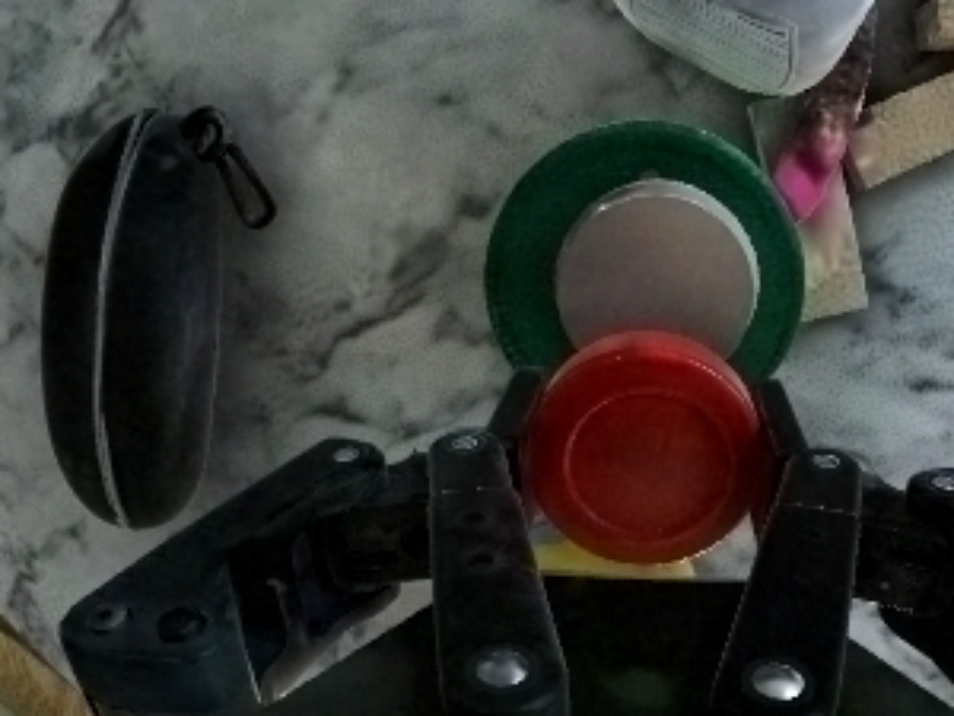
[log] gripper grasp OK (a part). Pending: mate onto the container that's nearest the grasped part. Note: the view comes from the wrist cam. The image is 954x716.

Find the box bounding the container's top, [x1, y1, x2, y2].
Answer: [556, 194, 755, 389]

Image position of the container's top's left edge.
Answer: (556, 295)

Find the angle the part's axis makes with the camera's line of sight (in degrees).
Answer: 23

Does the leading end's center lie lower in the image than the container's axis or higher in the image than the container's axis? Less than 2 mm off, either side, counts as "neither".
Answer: Lower

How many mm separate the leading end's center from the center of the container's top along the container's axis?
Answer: Can't tell exactly when looking along the axis: roughly 6 to 23 mm. A side view would settle it.

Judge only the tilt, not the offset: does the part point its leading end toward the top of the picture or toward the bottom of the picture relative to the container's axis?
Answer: Up

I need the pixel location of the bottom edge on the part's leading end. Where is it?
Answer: (647, 533)

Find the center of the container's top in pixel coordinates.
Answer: (655, 294)

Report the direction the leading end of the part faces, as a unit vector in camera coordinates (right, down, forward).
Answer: [0.00, -0.39, 0.92]

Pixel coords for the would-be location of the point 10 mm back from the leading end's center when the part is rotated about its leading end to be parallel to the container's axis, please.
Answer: (645, 454)

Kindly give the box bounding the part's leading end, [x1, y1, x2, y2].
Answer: [536, 331, 756, 532]

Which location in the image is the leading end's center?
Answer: (646, 437)

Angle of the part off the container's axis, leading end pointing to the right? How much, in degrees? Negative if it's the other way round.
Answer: 0

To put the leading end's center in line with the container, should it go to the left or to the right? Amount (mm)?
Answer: 2 mm right
